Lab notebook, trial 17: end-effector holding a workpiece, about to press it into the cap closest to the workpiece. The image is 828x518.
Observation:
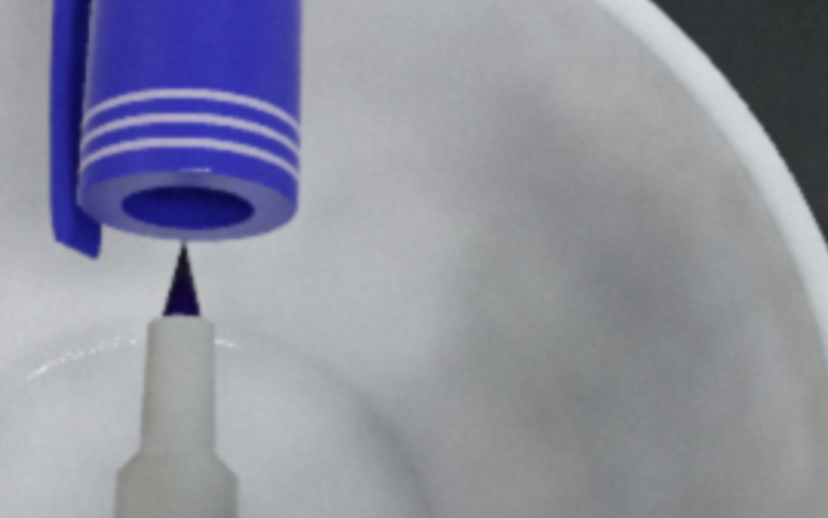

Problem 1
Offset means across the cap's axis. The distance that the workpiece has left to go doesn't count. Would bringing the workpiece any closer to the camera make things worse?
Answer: No
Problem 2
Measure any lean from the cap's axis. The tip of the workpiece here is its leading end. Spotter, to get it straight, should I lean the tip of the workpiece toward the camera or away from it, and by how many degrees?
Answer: Toward the camera, 5°
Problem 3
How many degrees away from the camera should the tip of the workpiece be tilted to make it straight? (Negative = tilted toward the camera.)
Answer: -5°
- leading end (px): [184, 237]
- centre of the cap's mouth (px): [187, 208]
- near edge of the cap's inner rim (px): [188, 185]
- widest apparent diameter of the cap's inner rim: 134 px
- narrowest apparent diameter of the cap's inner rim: 42 px
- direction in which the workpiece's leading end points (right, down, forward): [0.03, -0.97, 0.25]
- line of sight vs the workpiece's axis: 67°
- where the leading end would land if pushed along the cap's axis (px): [184, 219]
